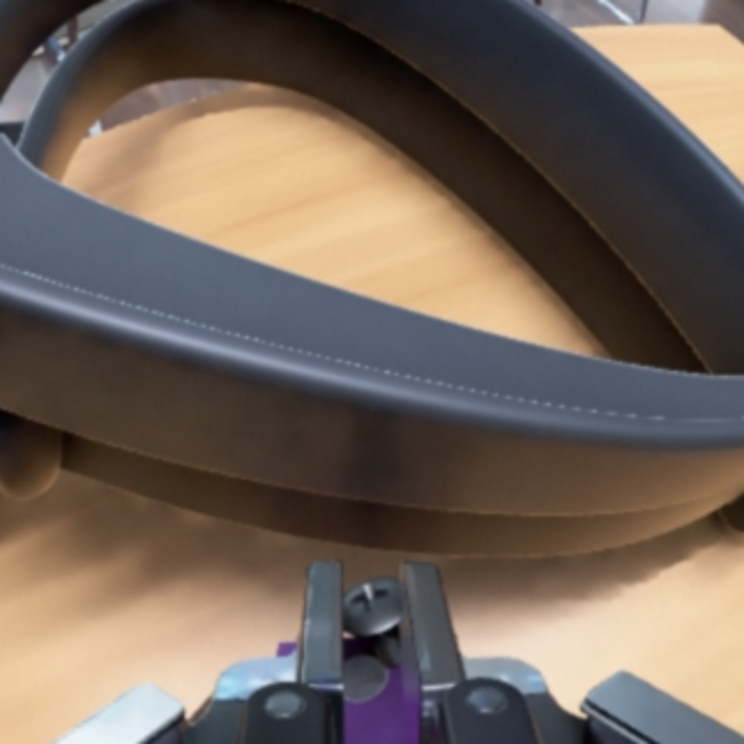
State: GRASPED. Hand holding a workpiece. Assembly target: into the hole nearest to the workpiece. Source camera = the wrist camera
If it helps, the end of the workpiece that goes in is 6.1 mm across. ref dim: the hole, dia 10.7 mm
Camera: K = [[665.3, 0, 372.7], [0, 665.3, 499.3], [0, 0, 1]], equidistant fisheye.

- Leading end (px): (394, 658)
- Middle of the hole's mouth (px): (360, 677)
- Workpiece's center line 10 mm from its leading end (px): (381, 626)
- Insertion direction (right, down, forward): [0.23, 0.72, 0.65]
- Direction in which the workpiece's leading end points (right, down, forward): [0.28, 0.78, 0.57]
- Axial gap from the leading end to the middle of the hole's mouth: 0.0021 m
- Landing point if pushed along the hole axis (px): (396, 663)
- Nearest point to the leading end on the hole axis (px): (358, 671)
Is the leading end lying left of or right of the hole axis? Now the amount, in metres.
0.0079 m right
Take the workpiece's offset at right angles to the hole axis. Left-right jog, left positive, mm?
7.9 mm
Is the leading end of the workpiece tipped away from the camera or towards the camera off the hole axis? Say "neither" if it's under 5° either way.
Towards
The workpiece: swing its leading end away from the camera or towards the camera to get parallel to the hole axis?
Away
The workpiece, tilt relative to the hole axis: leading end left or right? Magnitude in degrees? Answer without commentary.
1° right
